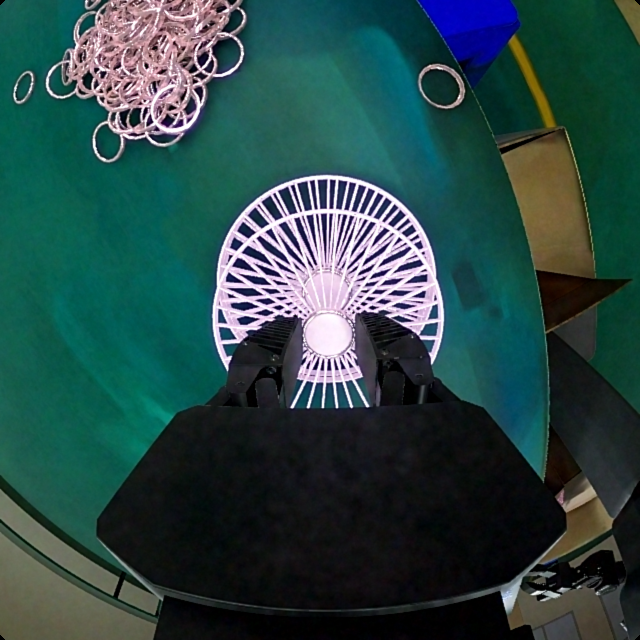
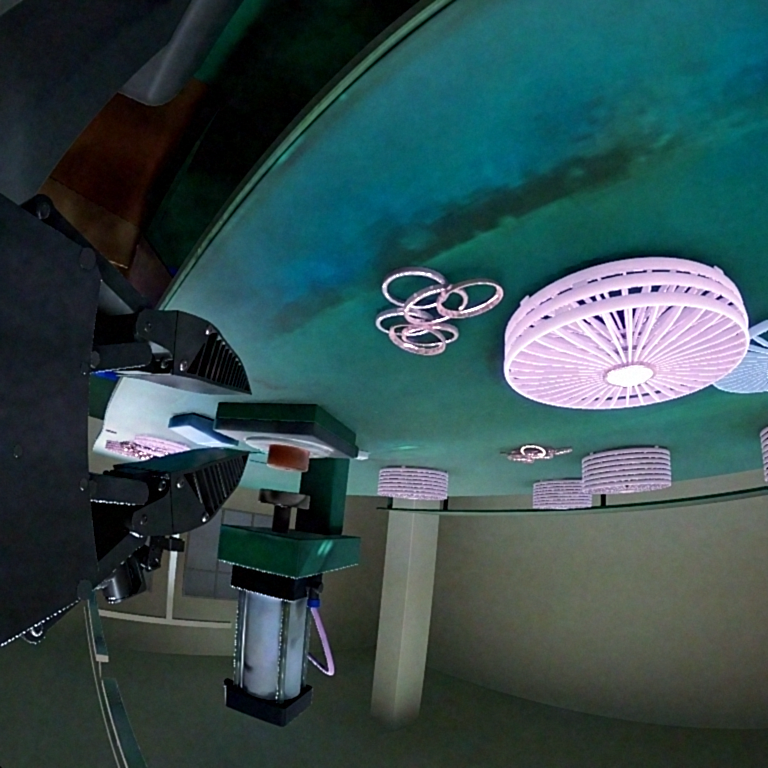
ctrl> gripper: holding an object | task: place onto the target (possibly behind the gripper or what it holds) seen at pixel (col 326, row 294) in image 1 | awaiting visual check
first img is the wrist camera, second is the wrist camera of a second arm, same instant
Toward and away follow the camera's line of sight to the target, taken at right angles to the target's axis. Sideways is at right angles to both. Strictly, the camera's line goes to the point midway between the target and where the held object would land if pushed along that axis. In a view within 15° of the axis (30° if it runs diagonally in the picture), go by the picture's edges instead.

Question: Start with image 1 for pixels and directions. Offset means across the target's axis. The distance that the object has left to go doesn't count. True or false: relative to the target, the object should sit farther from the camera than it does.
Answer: False
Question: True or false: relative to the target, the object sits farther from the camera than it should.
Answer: True
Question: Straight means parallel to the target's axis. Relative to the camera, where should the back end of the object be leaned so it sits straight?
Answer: Away from the camera
